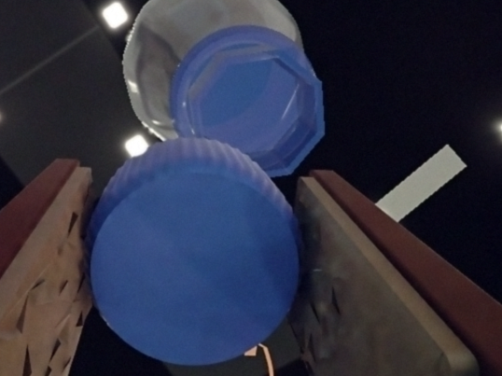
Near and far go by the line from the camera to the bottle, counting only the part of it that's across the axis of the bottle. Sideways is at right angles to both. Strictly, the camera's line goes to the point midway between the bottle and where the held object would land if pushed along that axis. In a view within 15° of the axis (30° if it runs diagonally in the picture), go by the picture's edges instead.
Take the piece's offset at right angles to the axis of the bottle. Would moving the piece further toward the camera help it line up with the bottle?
Yes
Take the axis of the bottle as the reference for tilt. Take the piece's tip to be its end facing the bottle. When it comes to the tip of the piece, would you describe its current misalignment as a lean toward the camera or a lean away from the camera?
Away
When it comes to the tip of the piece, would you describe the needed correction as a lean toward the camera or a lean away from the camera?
Toward
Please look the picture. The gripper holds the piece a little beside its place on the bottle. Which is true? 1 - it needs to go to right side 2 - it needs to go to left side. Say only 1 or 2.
1
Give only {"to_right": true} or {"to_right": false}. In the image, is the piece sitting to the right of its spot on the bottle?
{"to_right": false}
